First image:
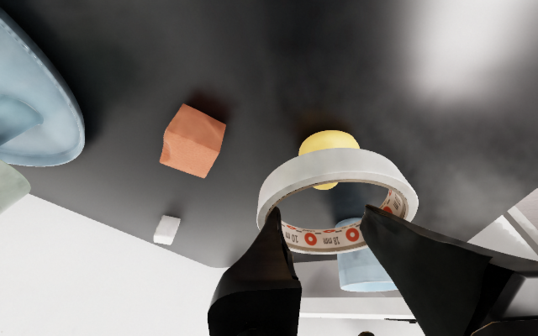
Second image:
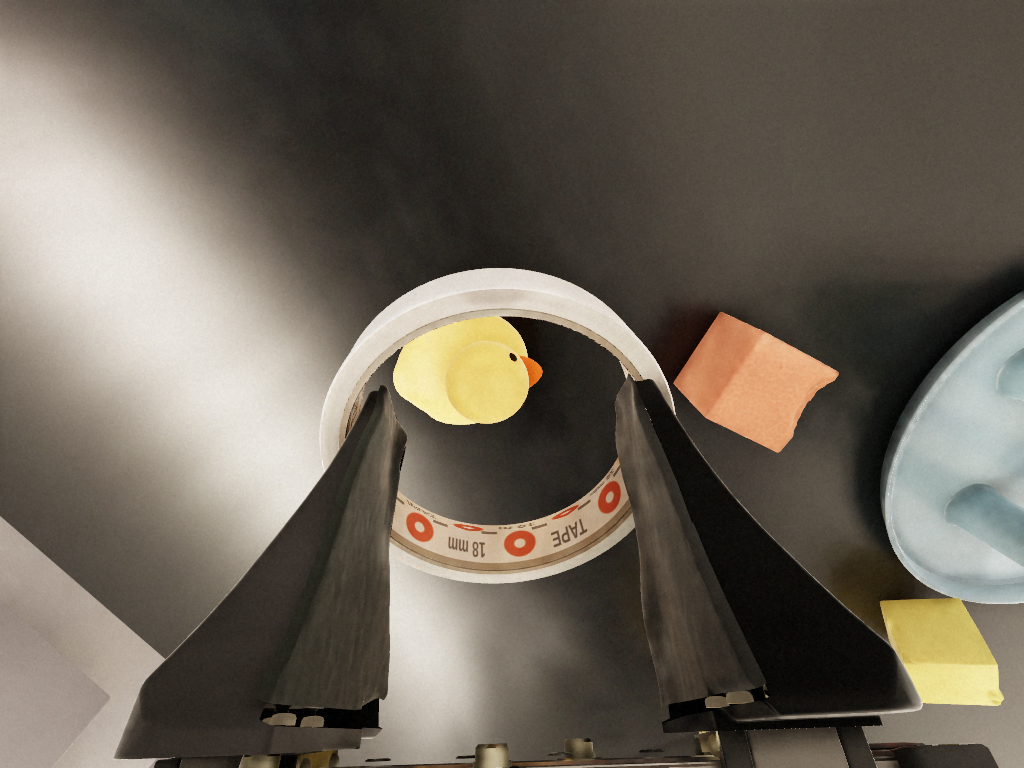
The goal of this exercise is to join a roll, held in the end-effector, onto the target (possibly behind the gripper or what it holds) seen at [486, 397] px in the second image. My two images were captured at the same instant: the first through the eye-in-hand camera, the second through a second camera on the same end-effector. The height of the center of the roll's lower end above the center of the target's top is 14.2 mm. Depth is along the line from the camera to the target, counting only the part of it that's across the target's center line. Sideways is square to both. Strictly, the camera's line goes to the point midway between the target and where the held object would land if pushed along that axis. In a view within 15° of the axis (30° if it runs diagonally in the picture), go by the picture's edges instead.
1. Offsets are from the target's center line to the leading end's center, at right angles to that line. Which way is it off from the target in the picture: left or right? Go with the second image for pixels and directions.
Right
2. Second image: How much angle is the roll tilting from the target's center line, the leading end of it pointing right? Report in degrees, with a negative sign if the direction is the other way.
-1
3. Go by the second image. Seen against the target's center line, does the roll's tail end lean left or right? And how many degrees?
Right, 1°
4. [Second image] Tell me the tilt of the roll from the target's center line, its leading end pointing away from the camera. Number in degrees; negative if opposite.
-6
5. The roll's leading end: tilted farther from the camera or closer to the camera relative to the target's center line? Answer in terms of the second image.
Closer
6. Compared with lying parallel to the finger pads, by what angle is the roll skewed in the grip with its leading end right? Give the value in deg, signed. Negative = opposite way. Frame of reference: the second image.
-4
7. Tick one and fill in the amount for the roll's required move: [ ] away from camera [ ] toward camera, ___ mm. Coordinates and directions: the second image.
Toward camera, 2.4 mm
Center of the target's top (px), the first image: [325, 185]
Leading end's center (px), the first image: [325, 200]
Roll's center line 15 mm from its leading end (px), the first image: [330, 220]
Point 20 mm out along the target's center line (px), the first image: [331, 210]
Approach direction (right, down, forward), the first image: [0.02, -0.75, 0.66]
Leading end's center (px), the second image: [499, 424]
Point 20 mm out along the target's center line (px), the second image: [486, 426]
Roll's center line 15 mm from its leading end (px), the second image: [502, 455]
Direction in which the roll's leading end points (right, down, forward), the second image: [-0.08, -0.45, 0.89]
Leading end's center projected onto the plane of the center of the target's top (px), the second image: [498, 403]
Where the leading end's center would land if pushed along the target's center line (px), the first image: [321, 183]
